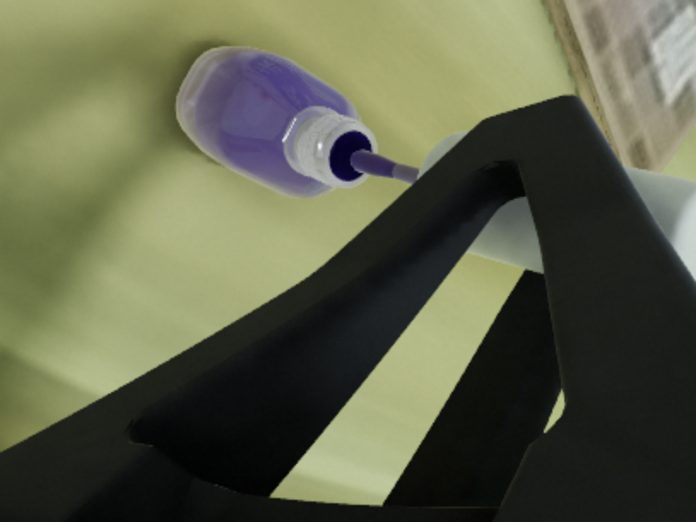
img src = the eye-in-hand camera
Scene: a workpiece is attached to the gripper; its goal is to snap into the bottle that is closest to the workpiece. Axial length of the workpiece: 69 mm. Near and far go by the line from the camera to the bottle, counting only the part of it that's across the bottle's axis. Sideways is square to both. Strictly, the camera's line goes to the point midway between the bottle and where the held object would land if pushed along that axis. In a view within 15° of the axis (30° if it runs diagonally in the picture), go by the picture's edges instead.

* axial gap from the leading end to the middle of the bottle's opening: 2.1 mm
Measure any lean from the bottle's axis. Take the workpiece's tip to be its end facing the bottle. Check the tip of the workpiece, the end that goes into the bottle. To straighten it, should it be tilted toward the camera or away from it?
Toward the camera
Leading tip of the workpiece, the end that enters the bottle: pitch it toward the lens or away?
Toward the lens
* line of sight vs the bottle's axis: 36 degrees
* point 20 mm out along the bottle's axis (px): [421, 184]
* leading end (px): [357, 159]
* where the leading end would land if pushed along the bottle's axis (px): [350, 156]
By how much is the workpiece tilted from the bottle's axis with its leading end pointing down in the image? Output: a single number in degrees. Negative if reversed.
3
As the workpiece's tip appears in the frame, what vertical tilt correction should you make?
Tip tilted up
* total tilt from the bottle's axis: 4 degrees
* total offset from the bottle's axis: 0.2 mm
